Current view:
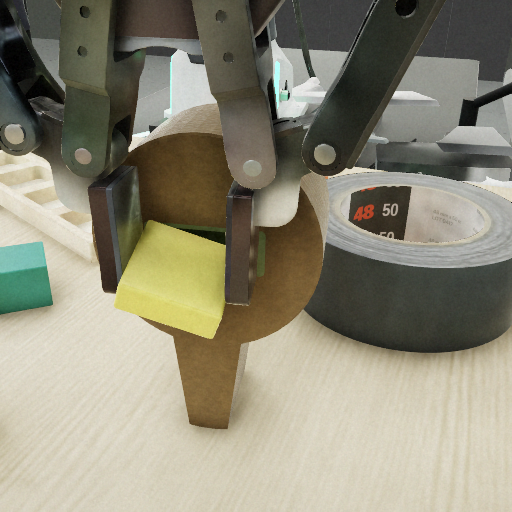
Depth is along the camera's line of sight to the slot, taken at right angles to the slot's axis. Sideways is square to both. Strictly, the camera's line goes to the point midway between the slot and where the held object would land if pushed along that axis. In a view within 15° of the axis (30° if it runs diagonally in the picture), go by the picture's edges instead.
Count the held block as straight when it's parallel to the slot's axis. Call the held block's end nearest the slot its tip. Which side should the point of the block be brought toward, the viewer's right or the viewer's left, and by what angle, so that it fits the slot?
The viewer's right, 7°
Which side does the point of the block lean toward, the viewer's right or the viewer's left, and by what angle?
The viewer's left, 7°
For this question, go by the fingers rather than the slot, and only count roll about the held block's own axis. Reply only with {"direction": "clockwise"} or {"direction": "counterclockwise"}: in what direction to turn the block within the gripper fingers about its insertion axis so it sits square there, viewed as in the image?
{"direction": "counterclockwise"}
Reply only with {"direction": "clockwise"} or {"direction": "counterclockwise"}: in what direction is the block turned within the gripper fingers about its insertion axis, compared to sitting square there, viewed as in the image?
{"direction": "clockwise"}
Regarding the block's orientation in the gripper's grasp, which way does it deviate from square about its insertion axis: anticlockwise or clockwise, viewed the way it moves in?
Clockwise
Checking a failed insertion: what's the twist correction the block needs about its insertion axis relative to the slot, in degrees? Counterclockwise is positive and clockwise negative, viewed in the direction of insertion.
19°
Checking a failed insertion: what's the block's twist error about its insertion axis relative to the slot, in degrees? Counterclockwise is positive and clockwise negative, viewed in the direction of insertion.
-19°
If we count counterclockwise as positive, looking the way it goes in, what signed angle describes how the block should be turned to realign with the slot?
19°
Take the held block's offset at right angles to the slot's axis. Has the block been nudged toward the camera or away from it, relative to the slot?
Toward it
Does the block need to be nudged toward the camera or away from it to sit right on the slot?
Away from it
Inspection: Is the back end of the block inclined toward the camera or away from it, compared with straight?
The back end is inclined 11° away from the camera.
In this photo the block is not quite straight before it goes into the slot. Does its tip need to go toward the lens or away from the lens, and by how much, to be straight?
Away from the lens, 11°
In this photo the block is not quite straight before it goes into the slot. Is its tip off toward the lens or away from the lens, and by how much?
Toward the lens, 11°
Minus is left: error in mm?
-4.6 mm
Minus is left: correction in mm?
4.6 mm
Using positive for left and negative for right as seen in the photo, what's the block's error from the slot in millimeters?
+4.6 mm
